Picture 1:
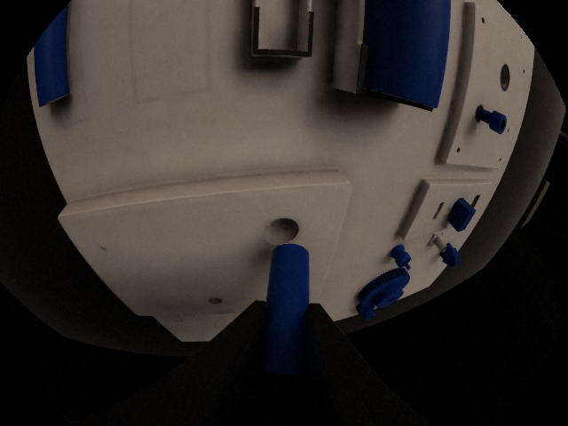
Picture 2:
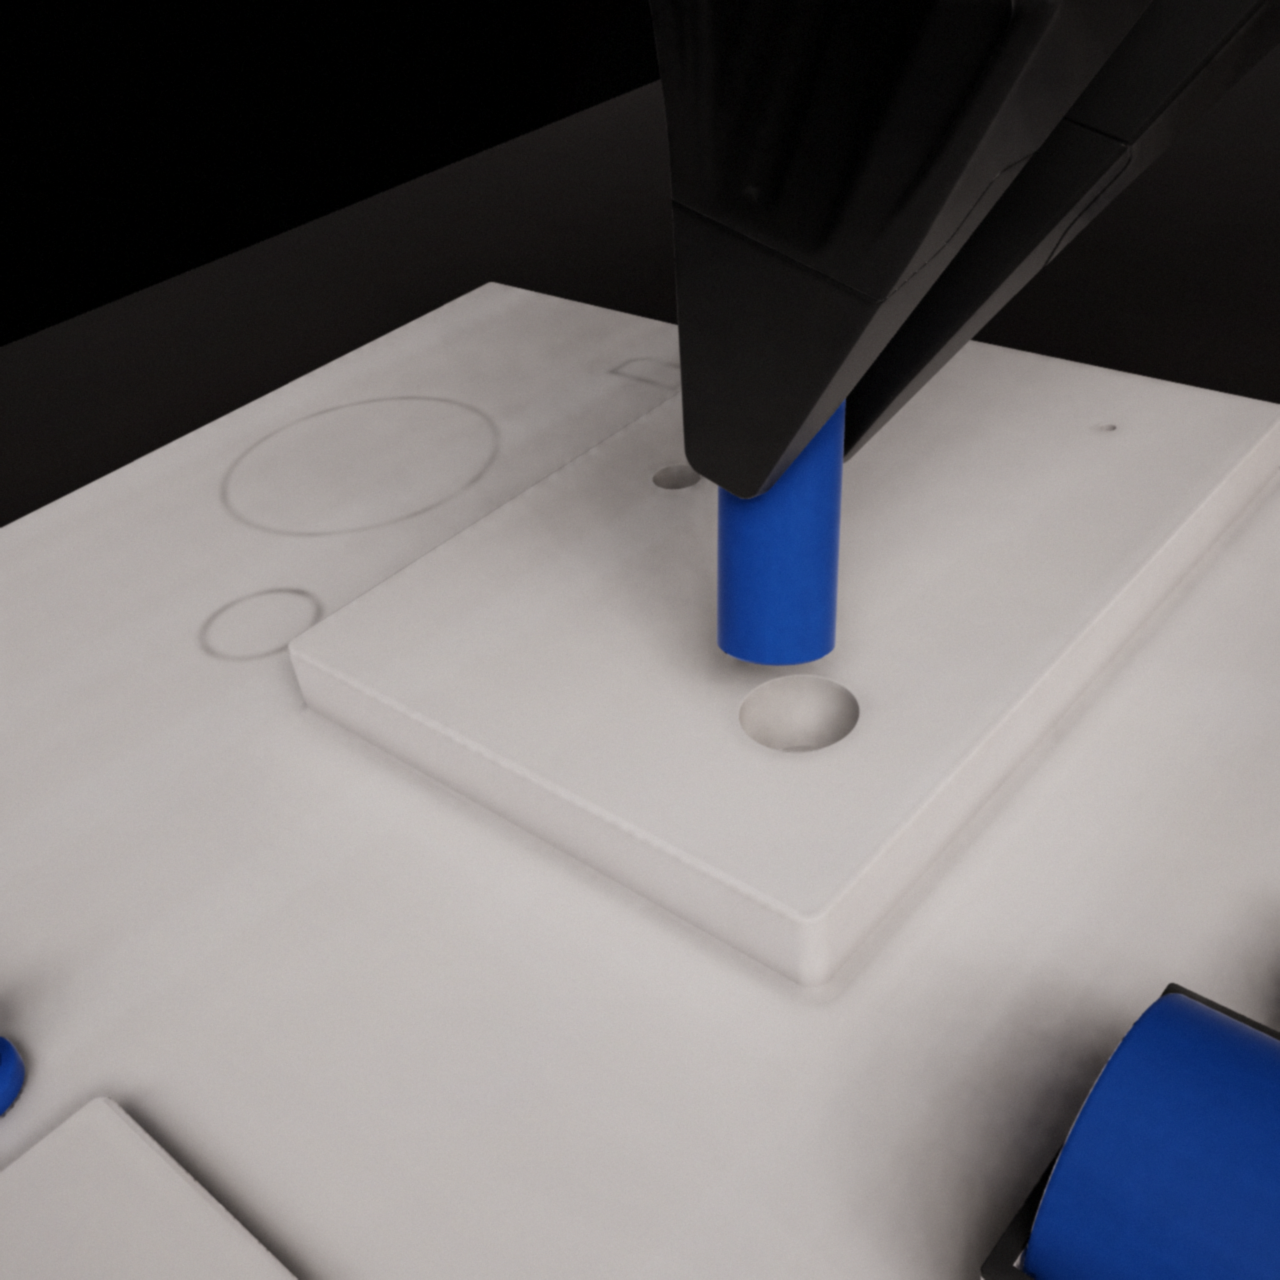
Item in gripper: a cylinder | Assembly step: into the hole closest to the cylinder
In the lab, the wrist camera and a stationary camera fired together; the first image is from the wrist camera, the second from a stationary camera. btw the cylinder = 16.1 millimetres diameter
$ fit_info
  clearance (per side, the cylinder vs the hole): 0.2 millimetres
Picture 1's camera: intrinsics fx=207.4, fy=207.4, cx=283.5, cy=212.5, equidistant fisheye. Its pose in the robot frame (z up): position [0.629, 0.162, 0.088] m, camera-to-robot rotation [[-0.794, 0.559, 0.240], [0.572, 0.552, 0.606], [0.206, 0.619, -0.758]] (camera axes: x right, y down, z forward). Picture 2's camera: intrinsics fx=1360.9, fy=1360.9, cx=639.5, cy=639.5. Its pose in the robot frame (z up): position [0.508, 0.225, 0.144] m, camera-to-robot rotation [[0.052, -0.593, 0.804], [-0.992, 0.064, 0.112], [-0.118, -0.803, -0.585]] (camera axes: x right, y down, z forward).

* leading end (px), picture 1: (290, 254)
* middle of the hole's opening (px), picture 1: (281, 232)
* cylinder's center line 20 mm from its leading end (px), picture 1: (287, 296)
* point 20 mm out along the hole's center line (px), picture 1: (291, 266)
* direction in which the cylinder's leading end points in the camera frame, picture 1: [0.07, -0.70, 0.72]
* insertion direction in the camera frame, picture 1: [-0.21, -0.62, 0.76]
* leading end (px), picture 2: (775, 645)
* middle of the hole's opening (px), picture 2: (798, 711)
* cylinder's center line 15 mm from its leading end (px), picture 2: (778, 539)
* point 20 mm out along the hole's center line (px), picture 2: (791, 595)
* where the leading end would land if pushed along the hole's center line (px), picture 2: (780, 713)
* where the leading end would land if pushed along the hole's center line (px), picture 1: (284, 234)
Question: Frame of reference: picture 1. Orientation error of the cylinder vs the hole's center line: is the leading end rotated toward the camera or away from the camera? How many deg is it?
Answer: 2 degrees toward
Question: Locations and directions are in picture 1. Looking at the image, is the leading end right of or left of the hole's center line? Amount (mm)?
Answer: 1.2 mm right
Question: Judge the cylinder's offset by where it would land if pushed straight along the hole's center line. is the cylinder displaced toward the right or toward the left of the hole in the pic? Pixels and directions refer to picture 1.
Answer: toward the right
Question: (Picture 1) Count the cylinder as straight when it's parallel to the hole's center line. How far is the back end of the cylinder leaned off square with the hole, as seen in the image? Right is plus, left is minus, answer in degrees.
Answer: -16°
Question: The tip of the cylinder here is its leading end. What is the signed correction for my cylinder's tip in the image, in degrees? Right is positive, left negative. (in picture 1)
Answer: -16°
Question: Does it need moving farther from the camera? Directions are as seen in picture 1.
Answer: No.
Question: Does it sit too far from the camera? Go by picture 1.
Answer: Yes.
